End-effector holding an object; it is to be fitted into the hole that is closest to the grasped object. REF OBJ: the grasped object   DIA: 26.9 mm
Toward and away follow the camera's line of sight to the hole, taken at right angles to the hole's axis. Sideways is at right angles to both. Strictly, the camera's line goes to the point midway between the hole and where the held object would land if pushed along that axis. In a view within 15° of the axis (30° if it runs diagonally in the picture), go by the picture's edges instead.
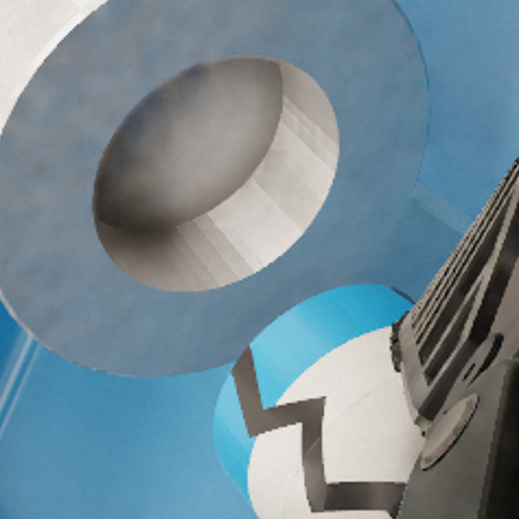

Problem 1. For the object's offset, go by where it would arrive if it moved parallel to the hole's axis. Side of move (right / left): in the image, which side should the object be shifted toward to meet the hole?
Right

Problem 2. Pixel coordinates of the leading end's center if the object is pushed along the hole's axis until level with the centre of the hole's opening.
x=206, y=241

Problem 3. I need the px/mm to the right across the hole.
8.3

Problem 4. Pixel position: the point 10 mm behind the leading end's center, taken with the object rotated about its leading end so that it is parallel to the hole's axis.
x=373, y=451

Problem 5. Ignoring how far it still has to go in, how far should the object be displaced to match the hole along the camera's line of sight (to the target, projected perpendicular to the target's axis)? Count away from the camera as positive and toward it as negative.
-6.5 mm

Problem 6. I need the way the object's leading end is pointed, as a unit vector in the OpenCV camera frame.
[-0.43, -0.47, 0.77]

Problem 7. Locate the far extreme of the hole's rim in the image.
x=281, y=254

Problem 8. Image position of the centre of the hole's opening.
x=219, y=178

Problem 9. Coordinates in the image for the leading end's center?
x=325, y=391

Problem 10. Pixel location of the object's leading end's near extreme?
x=267, y=323

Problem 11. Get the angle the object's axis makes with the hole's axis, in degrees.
2°
